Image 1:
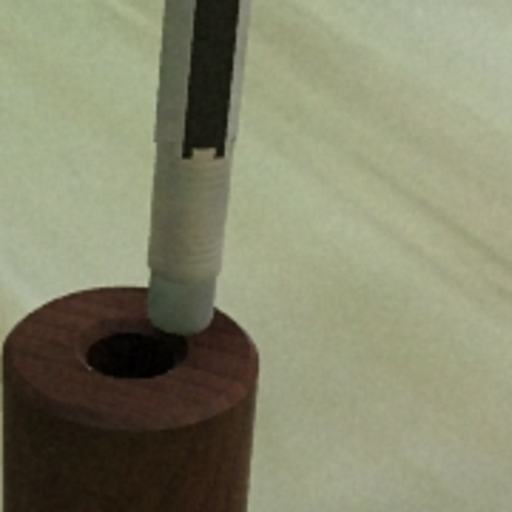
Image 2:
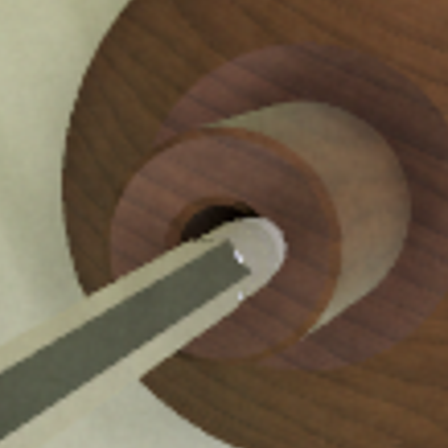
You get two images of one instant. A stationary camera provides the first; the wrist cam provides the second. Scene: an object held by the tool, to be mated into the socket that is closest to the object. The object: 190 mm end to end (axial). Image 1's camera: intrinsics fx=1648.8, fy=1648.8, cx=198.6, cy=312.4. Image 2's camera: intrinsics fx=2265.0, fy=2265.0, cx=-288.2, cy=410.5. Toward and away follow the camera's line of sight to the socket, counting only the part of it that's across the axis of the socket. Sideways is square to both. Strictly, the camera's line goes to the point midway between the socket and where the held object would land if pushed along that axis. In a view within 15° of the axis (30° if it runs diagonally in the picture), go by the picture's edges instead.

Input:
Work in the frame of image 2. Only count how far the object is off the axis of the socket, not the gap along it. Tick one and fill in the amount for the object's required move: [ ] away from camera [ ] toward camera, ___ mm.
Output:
Away from camera, 5 mm

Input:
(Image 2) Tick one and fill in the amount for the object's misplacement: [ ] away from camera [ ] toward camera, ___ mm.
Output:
Toward camera, 5 mm

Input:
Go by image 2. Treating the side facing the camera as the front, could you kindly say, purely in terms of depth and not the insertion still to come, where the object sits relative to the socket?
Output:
In front of it
